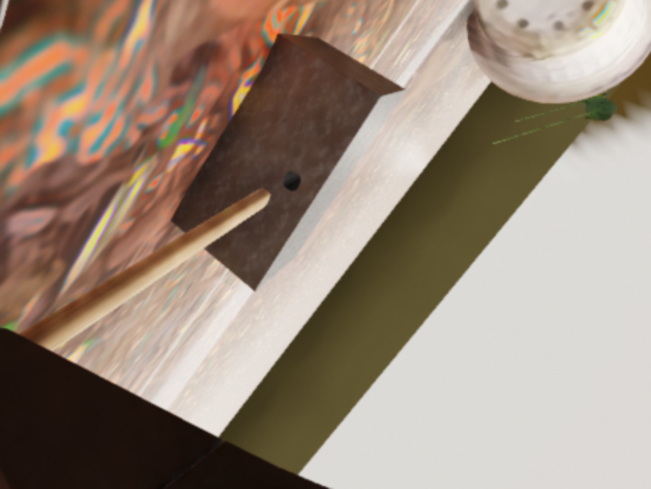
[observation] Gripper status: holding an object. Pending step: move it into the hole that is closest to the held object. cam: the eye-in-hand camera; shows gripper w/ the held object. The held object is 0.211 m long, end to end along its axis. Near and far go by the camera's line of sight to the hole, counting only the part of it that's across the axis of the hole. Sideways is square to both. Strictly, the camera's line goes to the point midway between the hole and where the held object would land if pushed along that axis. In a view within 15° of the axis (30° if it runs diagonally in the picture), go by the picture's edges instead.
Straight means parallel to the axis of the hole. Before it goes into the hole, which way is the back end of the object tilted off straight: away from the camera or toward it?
The back end is tilted 2° away from the camera.

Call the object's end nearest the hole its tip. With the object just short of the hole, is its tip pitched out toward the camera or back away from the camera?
Out toward the camera

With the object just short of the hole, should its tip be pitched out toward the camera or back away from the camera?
Back away from the camera

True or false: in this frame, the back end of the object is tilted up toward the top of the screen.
False

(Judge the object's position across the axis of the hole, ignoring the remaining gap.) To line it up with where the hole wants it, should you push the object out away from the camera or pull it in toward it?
Pull in
